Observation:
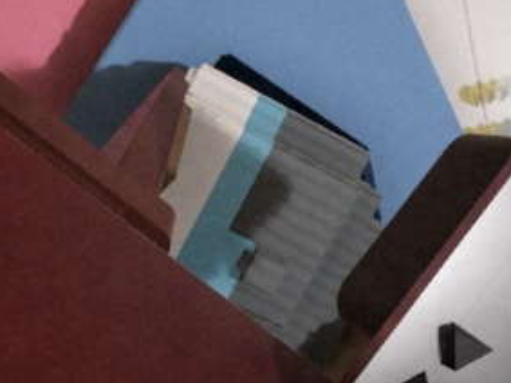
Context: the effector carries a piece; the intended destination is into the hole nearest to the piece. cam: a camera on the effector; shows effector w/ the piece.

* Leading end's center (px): [256, 205]
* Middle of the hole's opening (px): [264, 196]
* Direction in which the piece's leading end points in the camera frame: [-0.06, -0.19, 0.98]
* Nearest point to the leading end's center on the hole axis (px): [265, 202]
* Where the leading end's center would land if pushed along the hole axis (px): [255, 198]
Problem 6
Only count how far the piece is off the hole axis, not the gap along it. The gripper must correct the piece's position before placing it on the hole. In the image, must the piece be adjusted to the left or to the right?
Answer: To the right
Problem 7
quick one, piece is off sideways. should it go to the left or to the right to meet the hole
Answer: to the right
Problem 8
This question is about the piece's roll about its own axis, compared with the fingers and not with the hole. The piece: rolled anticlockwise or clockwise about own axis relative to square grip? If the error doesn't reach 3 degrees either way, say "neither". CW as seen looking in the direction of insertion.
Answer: Anticlockwise
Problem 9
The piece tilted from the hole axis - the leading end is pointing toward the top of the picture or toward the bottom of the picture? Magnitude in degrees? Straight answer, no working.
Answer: Up, 1 degree
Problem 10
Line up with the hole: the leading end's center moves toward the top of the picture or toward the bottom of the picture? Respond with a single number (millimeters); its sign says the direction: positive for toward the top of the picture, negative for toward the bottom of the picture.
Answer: +0.5
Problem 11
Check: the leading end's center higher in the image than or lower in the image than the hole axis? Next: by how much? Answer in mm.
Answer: Lower, 0.5 mm
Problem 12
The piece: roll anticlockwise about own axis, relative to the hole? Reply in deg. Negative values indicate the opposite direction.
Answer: +6
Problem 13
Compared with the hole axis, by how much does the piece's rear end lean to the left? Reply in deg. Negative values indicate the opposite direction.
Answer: -1
